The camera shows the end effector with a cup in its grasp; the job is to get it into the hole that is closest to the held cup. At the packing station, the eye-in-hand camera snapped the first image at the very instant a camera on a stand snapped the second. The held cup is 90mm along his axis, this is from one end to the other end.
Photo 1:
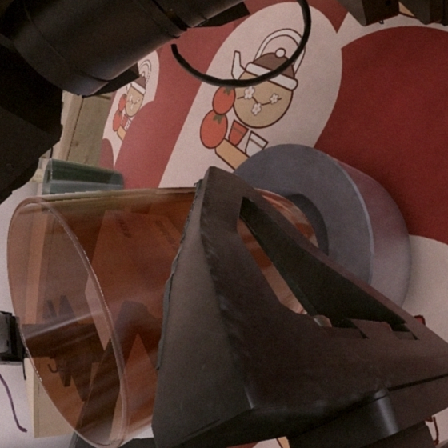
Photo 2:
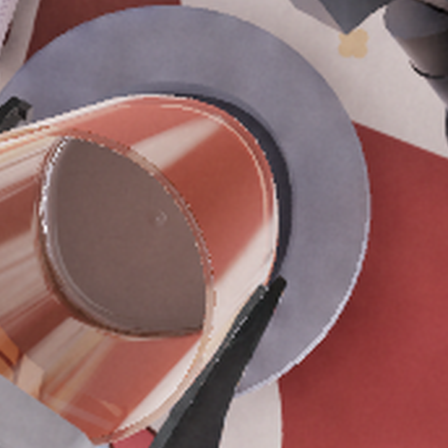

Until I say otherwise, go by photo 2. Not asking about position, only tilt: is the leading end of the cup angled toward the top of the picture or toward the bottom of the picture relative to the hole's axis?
Up
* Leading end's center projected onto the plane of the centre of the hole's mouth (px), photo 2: [162, 220]
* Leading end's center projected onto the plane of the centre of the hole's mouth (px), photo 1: [272, 263]
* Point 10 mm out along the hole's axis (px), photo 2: [165, 202]
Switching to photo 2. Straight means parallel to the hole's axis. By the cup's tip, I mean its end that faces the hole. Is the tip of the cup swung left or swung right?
It's swung right.
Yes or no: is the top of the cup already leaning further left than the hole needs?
yes
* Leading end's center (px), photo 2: [158, 216]
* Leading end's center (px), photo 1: [252, 261]
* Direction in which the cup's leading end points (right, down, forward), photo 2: [0.10, -0.16, 0.98]
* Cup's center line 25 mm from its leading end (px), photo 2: [133, 234]
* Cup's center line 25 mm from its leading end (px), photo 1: [213, 274]
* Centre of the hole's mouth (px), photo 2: [167, 205]
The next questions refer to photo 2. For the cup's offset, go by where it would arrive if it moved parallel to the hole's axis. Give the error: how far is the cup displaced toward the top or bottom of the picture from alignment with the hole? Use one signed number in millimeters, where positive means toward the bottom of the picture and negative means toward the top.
+4.0 mm
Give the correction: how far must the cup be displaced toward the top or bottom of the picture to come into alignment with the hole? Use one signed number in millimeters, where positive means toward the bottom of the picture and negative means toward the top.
-4.0 mm
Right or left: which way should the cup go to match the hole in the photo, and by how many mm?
Right, 1.3 mm
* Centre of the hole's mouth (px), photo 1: [267, 257]
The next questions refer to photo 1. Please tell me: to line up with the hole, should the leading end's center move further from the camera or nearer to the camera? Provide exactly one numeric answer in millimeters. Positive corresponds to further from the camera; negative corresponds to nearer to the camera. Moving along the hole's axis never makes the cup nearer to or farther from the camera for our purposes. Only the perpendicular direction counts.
3.5
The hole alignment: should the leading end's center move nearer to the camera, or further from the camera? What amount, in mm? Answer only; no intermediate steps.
3.5 mm further
